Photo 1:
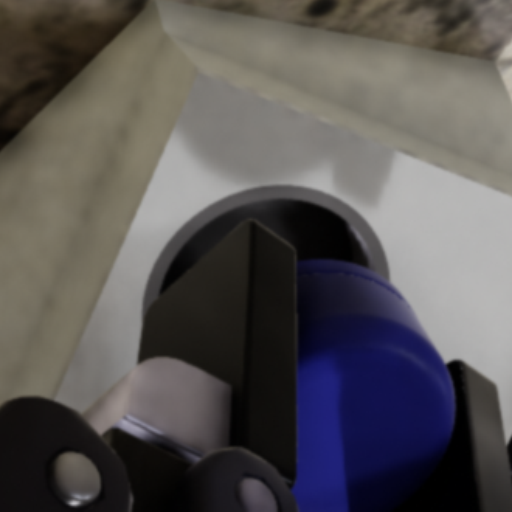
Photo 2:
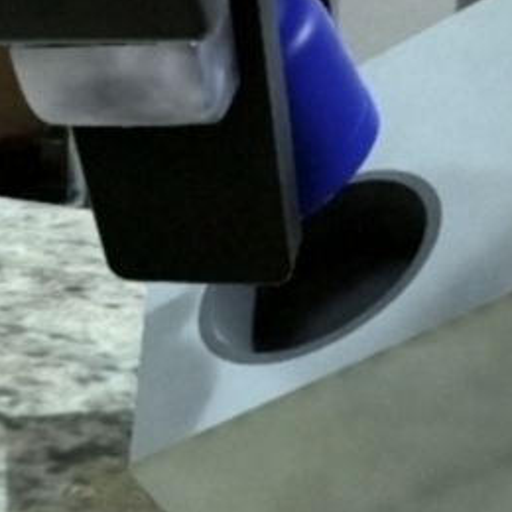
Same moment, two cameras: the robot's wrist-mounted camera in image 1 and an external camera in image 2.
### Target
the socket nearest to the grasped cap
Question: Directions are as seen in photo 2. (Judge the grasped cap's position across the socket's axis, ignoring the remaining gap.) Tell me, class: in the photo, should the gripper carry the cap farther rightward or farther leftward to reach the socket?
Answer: It should carry it farther leftward.
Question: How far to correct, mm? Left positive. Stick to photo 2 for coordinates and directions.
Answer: 2 mm
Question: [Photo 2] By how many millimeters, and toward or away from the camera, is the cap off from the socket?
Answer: 1 mm away from the camera.
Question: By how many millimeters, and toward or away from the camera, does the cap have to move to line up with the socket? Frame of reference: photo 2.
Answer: 1 mm toward the camera.
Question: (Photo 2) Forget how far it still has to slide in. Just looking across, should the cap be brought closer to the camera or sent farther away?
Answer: closer
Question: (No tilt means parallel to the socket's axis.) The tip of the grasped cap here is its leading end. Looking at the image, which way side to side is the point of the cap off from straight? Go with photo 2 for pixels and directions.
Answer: Left
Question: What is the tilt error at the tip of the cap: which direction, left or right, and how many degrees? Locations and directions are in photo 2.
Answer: Left, 4°
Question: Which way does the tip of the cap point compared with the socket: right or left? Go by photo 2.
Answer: Left
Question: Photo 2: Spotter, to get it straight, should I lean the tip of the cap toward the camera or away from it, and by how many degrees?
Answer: Toward the camera, 3°
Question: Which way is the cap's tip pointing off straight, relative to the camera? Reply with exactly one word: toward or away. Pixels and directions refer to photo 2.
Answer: away
